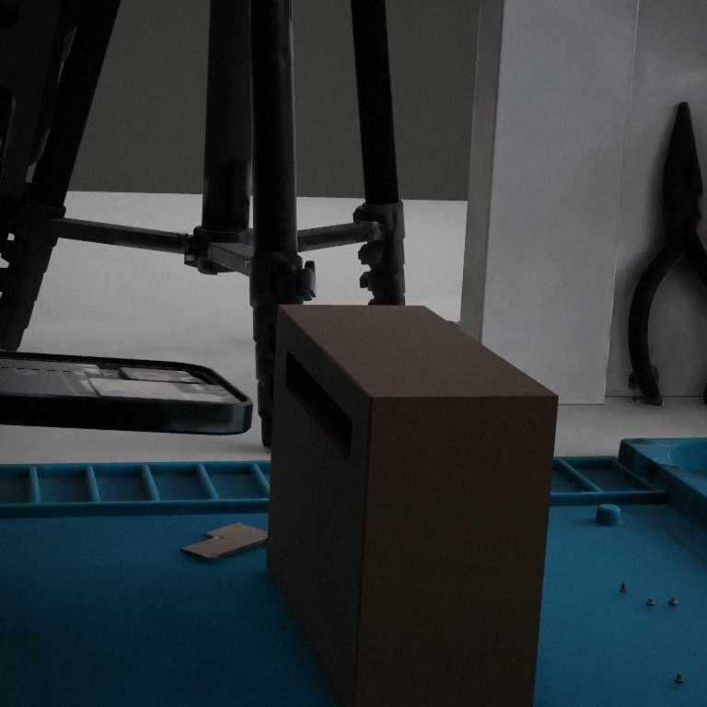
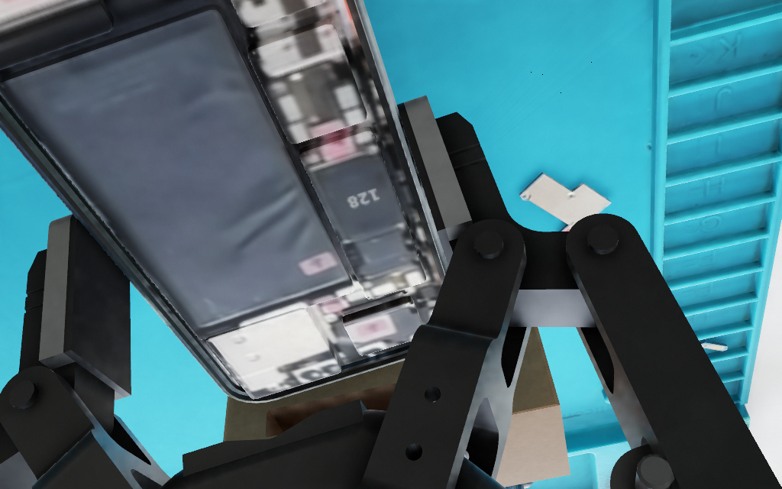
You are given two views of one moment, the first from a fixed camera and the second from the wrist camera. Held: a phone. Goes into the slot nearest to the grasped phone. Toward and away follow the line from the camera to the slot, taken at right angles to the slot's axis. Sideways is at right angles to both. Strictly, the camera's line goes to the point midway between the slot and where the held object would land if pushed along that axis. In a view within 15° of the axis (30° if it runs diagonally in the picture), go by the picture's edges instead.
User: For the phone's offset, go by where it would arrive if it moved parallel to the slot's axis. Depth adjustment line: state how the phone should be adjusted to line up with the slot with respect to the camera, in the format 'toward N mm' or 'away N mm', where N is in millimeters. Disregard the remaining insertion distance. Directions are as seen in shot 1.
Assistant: away 2.4 mm
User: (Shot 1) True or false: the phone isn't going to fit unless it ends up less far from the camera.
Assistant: False
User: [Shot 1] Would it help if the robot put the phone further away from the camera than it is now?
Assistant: Yes
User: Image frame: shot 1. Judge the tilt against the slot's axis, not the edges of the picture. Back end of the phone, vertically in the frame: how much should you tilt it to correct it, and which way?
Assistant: 4°, down
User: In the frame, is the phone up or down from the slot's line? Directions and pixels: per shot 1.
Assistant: It's up from the line in the frame.
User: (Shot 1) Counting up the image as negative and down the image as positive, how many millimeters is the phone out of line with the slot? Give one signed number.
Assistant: -1.3 mm
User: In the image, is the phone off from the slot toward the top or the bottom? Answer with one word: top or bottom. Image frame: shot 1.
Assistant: top
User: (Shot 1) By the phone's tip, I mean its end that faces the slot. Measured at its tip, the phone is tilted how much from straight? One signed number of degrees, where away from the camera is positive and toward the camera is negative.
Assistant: +3°
